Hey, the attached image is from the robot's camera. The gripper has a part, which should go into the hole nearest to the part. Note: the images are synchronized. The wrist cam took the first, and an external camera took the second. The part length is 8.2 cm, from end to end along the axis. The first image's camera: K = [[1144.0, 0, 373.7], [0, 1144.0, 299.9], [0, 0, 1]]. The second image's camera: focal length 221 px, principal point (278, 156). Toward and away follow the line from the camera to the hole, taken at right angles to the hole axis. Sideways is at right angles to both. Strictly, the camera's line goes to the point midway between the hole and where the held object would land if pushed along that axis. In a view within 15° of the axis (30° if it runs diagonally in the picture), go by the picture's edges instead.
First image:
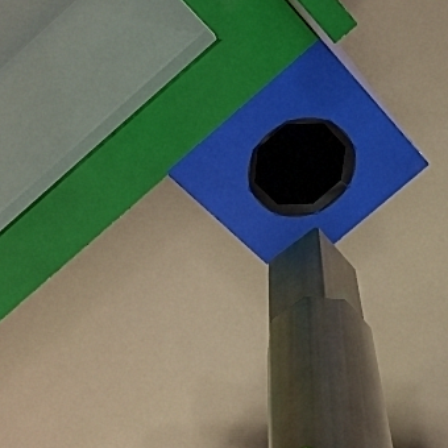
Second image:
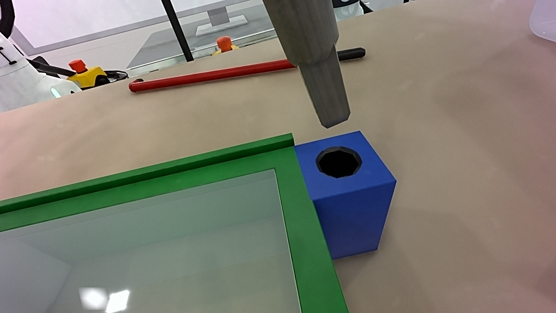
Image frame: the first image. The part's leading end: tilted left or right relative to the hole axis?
right
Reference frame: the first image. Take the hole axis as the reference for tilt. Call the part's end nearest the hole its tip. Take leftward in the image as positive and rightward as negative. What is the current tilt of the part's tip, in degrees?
-9°
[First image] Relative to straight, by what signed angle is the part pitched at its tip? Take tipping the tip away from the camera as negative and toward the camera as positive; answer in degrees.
-13°
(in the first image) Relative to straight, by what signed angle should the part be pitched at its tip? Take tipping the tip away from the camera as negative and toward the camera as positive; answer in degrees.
+13°
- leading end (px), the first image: (310, 256)
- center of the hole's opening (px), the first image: (302, 168)
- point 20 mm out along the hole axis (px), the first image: (344, 241)
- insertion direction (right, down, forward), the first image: [-0.32, -0.56, 0.77]
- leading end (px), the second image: (334, 118)
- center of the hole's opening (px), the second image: (338, 160)
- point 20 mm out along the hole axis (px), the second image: (338, 113)
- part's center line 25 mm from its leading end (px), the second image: (305, 30)
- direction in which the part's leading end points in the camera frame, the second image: [0.41, 0.58, 0.71]
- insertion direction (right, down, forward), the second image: [0.18, 0.72, 0.67]
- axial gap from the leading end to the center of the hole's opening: 21.7 mm
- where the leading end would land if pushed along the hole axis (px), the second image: (334, 170)
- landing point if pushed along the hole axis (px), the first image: (268, 175)
